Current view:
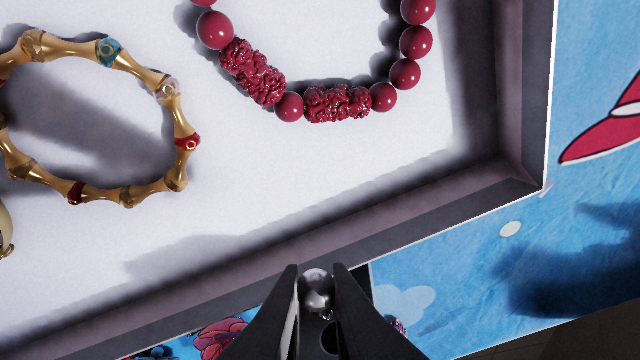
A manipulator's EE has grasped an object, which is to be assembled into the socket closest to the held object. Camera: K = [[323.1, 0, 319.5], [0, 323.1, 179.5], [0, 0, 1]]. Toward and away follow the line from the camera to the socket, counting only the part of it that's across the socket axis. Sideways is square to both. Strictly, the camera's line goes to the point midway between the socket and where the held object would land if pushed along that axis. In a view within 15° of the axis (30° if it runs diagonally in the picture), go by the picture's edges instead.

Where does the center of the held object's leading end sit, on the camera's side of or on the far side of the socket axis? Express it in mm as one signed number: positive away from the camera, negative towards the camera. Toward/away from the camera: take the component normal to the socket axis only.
-9.7
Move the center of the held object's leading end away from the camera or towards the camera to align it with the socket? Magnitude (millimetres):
away, 9.7 mm
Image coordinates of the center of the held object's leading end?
(328, 319)
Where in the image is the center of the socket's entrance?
(337, 337)
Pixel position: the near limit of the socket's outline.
(344, 352)
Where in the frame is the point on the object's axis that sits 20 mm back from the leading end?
(312, 282)
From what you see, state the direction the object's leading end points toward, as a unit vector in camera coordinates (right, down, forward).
[0.26, 0.82, 0.51]
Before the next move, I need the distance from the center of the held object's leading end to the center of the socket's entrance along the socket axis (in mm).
28.8 mm
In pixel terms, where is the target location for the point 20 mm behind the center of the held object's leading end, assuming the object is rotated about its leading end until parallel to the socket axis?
(313, 285)
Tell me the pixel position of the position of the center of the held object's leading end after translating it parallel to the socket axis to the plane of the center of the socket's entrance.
(345, 358)
